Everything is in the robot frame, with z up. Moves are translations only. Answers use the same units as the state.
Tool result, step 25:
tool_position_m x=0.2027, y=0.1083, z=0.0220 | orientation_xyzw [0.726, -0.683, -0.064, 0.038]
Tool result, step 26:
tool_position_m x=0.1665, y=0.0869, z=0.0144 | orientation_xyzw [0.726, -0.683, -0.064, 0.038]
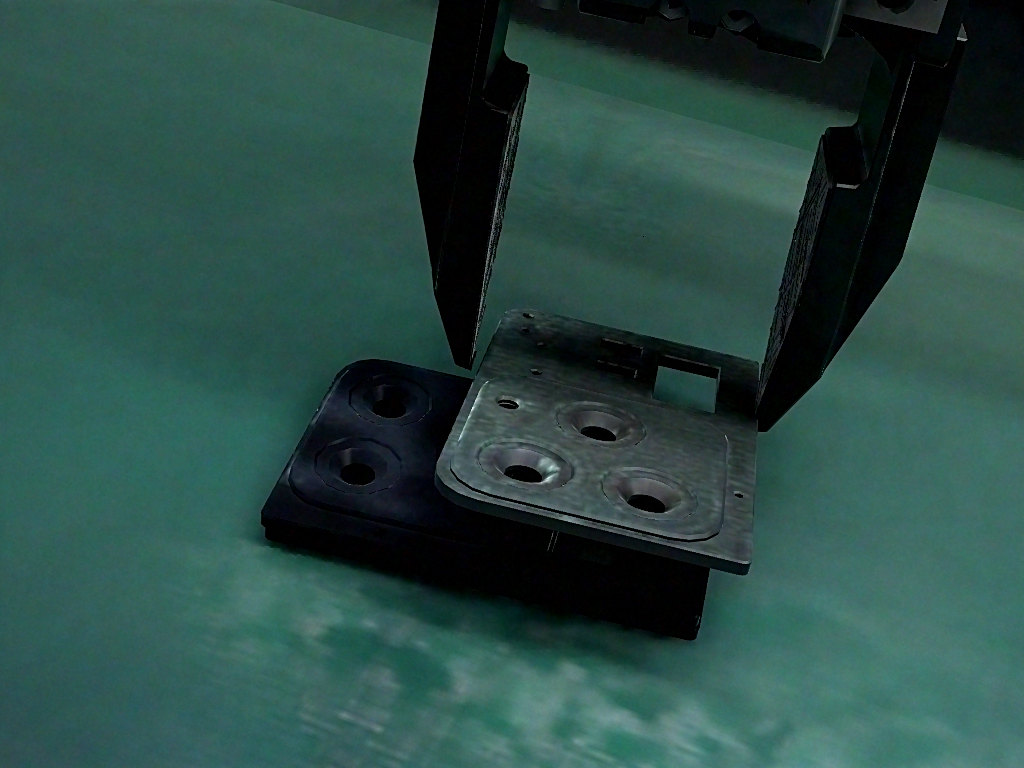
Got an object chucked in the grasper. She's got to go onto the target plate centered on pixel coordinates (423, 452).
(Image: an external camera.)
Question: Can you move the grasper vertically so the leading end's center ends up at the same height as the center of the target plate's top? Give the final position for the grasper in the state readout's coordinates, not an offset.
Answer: x=0.1665, y=0.0869, z=0.0033

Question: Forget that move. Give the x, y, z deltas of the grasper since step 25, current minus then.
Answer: x=-0.0362, y=-0.0214, z=-0.0076

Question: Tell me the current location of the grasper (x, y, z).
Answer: x=0.1665, y=0.0869, z=0.0144
